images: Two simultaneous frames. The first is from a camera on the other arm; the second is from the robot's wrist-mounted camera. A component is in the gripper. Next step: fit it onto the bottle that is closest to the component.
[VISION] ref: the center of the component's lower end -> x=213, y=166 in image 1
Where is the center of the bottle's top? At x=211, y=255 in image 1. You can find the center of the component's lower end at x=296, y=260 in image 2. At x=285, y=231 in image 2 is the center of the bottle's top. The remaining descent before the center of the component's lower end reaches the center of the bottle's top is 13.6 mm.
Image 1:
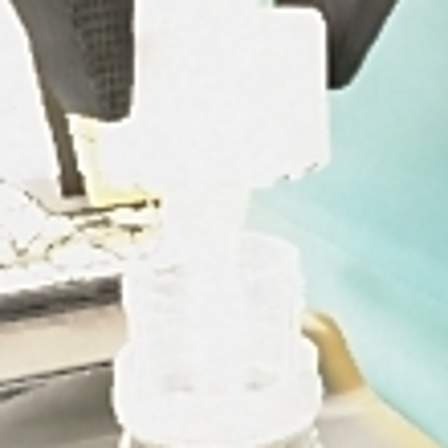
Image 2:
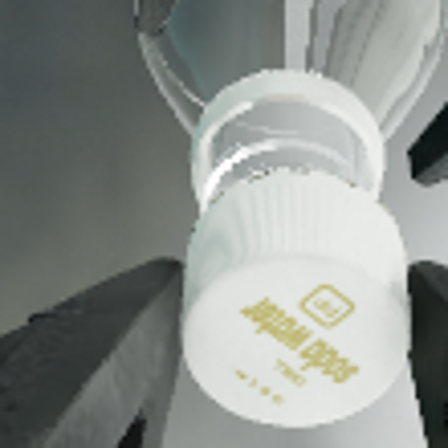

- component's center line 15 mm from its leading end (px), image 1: x=206, y=46
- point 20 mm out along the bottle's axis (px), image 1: x=205, y=112
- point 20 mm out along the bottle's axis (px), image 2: x=283, y=312
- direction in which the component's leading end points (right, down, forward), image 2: [-0.05, -0.55, 0.83]
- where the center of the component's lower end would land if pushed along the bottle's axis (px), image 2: x=297, y=208
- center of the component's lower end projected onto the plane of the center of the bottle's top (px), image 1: x=217, y=264
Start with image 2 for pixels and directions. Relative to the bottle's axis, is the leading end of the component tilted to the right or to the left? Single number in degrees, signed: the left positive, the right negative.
1
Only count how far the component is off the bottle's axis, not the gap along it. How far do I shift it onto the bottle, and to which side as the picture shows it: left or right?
1.7 mm to the left
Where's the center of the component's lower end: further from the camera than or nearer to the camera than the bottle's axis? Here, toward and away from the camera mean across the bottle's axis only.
nearer
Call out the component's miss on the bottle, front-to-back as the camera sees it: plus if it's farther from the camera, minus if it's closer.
-4.3 mm
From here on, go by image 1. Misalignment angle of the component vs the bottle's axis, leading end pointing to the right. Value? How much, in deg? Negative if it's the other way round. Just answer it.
1
